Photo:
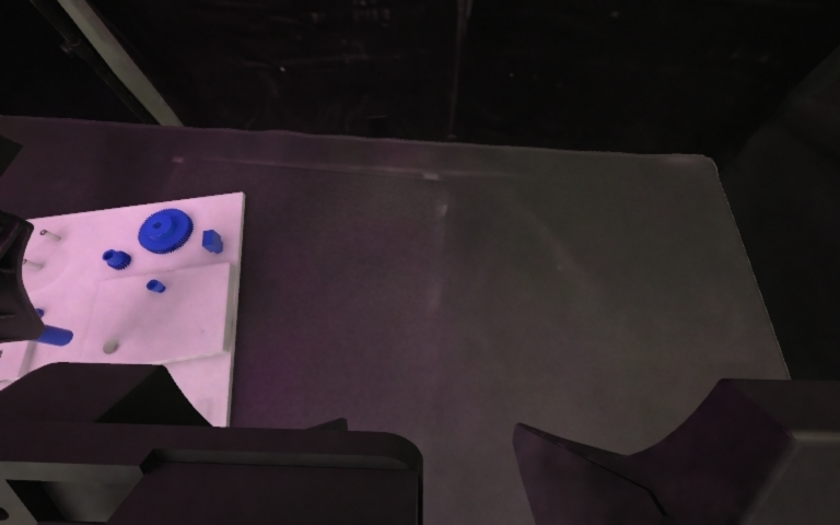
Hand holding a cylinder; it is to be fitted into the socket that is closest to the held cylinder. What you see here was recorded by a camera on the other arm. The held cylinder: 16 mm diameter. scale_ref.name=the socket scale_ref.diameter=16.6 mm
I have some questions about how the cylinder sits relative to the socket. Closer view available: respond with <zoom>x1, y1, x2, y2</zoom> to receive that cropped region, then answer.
<zoom>10, 290, 140, 420</zoom>
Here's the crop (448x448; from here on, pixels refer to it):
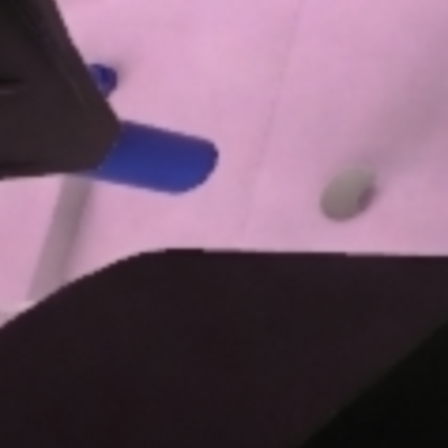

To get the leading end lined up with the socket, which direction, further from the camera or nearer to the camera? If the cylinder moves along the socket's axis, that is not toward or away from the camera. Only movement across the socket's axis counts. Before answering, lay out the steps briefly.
Leading end at (187, 165), socket at (348, 192)
Gap along the axis ≈ 40.3 mm
Pushed straight in, it lands at (313, 191)
Its miss has a component of 32.7 px further from the camera
Scale that way ≈ 2.96 px/mm
Offset = 32.7 / 2.96 = 11.0 mm
So: Nearer

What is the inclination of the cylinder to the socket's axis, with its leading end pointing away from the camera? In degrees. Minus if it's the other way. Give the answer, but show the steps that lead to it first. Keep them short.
Leading end at (187, 165)
20 mm back along its center line: (118, 151)
If it were straight, that would be at (114, 150)
The difference has a component of 4.2 px nearer to the camera
At about 3.43 px/mm, that's 4.2 / 3.43 = 1.2 mm
Its tail end leans asin(1.2 / 20) = 3° that way, so its leading end points further from the camera
So: 3
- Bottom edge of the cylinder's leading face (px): (170, 194)
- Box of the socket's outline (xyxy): [320, 165, 377, 220]
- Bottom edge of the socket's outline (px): (333, 220)
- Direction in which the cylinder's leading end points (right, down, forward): [-0.05, 0.40, 0.92]
